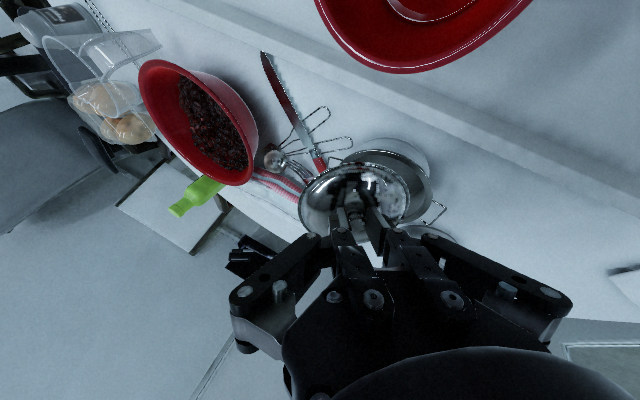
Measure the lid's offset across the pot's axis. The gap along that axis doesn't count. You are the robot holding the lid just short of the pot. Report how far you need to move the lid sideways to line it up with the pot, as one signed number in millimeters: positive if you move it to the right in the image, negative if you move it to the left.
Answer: +16 mm
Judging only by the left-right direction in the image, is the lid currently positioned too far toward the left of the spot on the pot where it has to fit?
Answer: Yes
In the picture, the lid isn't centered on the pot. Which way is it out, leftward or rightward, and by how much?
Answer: Leftward, 16 mm
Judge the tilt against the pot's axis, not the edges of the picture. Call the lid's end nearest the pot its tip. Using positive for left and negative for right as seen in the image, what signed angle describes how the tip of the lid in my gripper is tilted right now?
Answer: 25°
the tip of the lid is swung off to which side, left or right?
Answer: left
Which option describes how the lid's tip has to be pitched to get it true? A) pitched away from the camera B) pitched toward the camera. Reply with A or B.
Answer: B
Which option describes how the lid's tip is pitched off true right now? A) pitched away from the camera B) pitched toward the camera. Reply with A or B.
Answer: A
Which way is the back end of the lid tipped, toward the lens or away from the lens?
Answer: Toward the lens
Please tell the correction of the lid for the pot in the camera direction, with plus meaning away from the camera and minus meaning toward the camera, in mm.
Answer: +14 mm
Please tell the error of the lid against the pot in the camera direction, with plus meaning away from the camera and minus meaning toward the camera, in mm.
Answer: -14 mm
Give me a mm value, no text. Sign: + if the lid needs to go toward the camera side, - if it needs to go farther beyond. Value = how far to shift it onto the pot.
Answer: -14
